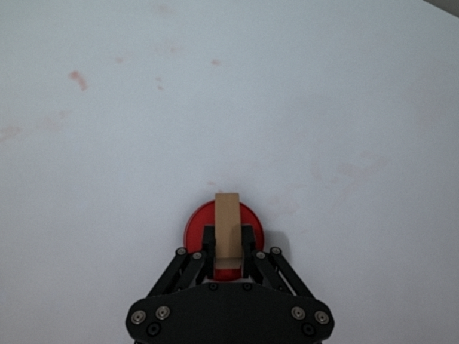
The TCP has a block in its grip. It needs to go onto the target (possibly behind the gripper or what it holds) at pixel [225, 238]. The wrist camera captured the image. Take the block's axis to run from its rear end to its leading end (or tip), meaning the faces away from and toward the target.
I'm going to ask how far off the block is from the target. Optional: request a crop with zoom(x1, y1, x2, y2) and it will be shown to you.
zoom(130, 120, 300, 290)
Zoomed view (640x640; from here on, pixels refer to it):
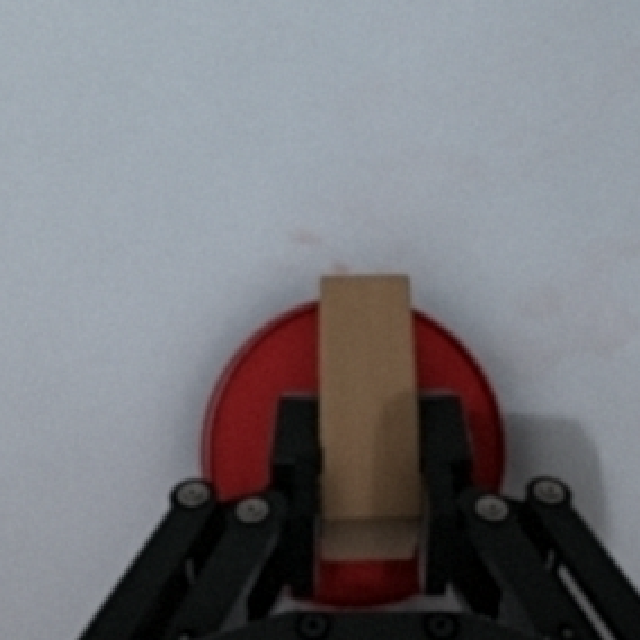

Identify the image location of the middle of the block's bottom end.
(364, 443)

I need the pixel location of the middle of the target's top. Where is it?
(357, 447)

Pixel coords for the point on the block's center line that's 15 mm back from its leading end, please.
(366, 416)

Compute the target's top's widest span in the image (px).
316

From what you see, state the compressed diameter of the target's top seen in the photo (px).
302

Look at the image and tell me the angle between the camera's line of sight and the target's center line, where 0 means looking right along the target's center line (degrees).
6

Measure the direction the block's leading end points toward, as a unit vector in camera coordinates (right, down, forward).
[-0.03, 0.55, 0.83]

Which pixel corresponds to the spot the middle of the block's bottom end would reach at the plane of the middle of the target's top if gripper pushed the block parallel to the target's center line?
(359, 443)

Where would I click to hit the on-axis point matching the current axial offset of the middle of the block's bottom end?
(362, 447)

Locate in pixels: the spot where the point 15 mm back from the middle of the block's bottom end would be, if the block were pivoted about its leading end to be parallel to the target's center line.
(373, 442)

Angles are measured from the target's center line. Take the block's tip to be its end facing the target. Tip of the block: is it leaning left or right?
Right.

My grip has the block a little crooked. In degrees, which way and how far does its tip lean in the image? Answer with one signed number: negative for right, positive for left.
-5°

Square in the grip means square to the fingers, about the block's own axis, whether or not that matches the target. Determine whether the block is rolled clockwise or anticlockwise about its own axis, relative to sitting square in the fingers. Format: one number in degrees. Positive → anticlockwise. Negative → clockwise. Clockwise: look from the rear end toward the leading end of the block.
1

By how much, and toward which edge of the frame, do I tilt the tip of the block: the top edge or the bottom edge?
19° toward the top edge

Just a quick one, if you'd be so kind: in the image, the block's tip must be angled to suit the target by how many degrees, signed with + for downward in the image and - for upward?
-19°

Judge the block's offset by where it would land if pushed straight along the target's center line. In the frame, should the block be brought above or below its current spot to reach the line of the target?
Below

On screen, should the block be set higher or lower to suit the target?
lower
